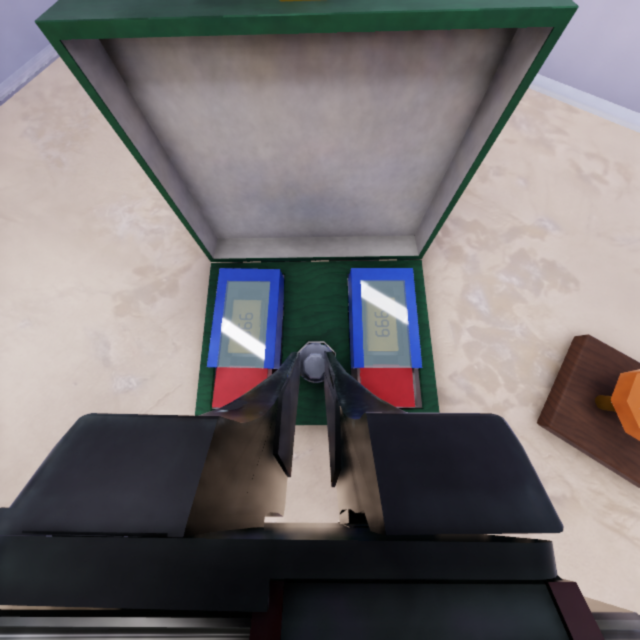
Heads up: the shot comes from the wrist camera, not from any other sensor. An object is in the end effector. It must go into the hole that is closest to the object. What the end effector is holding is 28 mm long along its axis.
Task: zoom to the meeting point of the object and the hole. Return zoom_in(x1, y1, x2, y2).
zoom_in(280, 310, 380, 410)
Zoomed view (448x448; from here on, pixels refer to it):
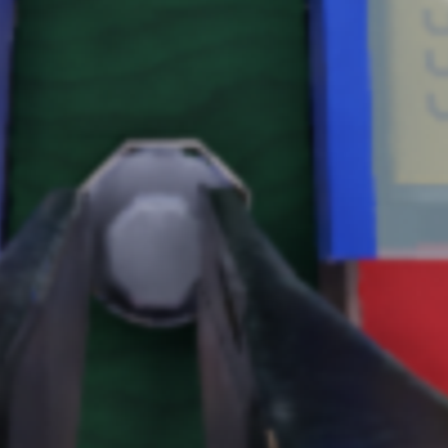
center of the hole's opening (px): [161, 228]
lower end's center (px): [162, 227]
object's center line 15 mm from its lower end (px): [159, 241]
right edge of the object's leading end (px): [243, 227]
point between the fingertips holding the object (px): [156, 173]
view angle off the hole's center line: 3°
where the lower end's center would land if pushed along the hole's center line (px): [163, 228]
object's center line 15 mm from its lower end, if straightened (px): [159, 222]
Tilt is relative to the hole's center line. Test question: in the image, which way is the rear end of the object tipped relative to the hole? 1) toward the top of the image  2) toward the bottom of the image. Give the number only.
2
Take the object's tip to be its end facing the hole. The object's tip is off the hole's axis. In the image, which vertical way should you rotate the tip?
Down
